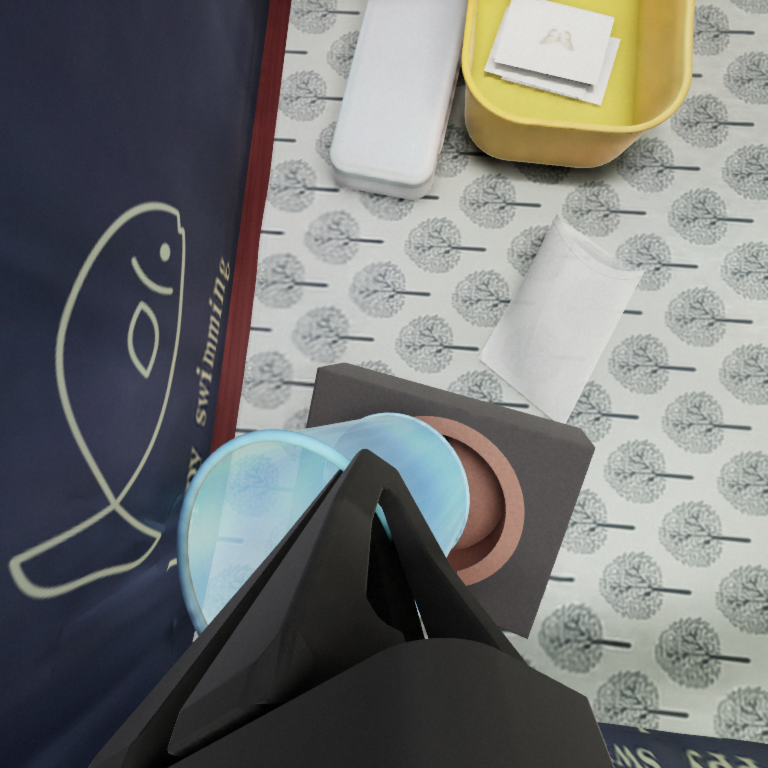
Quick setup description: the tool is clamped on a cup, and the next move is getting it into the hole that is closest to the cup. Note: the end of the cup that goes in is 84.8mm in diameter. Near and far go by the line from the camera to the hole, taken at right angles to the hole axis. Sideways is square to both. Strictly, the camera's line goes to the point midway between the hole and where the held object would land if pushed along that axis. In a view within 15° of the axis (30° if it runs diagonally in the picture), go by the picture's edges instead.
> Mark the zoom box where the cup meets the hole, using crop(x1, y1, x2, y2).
crop(280, 360, 580, 660)
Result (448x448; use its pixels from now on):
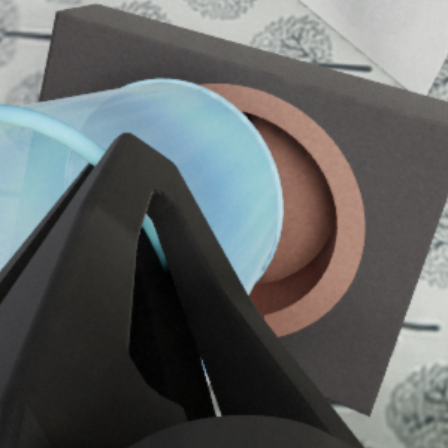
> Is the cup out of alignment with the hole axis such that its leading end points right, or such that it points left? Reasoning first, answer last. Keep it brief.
Leading end at (166, 194)
10 mm back along its center line: (156, 201)
If it were straight, that would be at (158, 205)
The difference has a component of 3.9 px left
At about 2.89 px/mm, that's 3.9 / 2.89 = 1.3 mm
Its back end leans asin(1.3 / 10) = 7° that way, so its leading end points right
So: Right
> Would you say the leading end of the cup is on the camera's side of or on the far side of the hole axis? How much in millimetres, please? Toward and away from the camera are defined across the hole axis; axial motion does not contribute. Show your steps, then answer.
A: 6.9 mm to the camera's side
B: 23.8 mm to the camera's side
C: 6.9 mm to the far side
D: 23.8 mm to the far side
Leading end at (166, 194), hole at (223, 214)
Gap along the axis ≈ 24.1 mm
Pushed straight in, it lands at (183, 171)
Its miss has a component of 15.7 px towards the camera
Scale that way ≈ 2.27 px/mm
Offset = 15.7 / 2.27 = 6.9 mm
So: A
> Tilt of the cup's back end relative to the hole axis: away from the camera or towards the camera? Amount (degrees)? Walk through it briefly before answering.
Leading end at (166, 194)
10 mm back along its center line: (156, 201)
If it were straight, that would be at (158, 205)
The difference has a component of 1.3 px towards the camera
At about 2.58 px/mm, that's 1.3 / 2.58 = 0.5 mm
Its back end leans asin(0.5 / 10) = 3° that way, so its leading end points away from the camera
So: Towards, 3°
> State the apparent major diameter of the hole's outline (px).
225 px
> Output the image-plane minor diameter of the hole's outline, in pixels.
198 px
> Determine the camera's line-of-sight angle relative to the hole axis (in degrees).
27°
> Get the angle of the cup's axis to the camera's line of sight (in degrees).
27°
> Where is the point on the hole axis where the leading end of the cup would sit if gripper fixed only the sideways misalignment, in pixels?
(210, 242)
